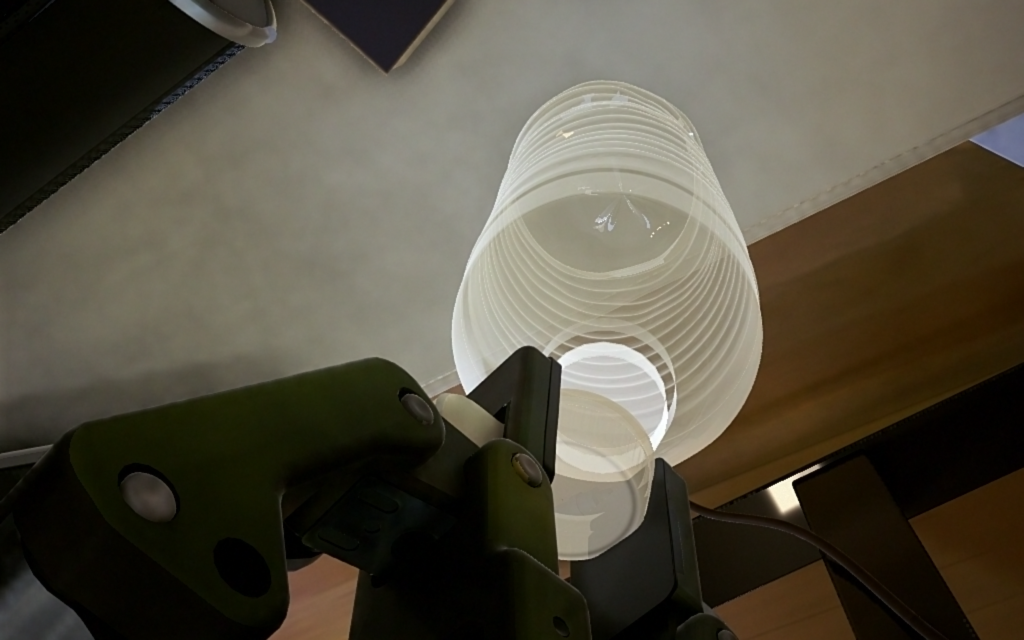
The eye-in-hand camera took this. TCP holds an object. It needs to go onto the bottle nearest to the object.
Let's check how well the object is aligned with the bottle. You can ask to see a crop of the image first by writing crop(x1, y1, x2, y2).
crop(410, 230, 770, 590)
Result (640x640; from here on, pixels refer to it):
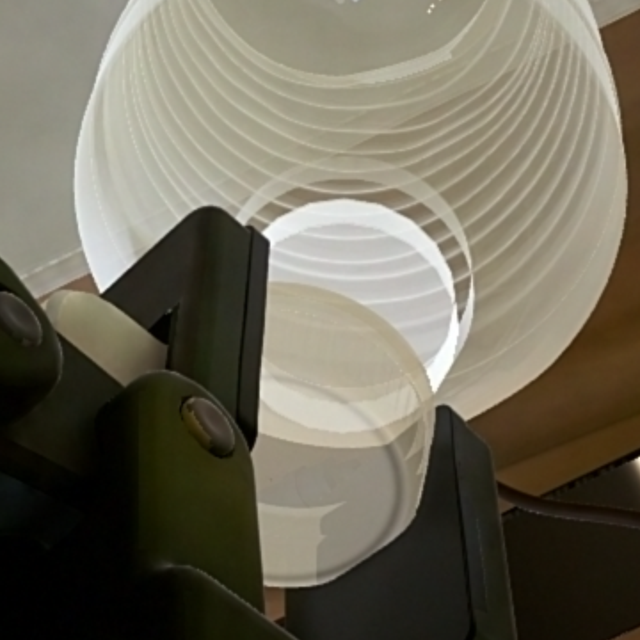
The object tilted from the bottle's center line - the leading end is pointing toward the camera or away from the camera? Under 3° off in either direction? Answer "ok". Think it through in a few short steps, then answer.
If it were straight, the object would be seen about 26° from end-on
It's seen about 38° from end-on
Its rear end leans 38 - 26 = 12° away from the camera, so its leading end points toward the camera
So: toward
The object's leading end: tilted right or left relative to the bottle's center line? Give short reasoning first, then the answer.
Leading end at [286, 403]
10 mm back along its center line: [272, 470]
If it were straight, that would be at [282, 451]
The difference has a component of 9.1 px left
At about 11.15 px/mm, that's 9.1 / 11.15 = 0.8 mm
Its rear end leans asin(0.8 / 10) = 5° that way, so its leading end points right
So: right
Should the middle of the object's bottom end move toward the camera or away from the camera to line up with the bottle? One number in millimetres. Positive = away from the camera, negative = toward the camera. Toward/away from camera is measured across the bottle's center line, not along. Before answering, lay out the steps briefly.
Leading end at [286, 403], bottle at [343, 329]
Gap along the axis ≈ 4.8 mm
Pushed straight on, it lands at [288, 381]
Its miss has a component of 55.2 px away from the camera
Scale that way ≈ 9.56 px/mm
Offset = 55.2 / 9.56 = 5.8 mm
So: -5.8
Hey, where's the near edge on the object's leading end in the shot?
[290, 280]
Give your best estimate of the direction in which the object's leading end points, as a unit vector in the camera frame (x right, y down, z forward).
[0.17, -0.51, 0.85]
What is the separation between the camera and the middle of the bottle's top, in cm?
19.9 cm
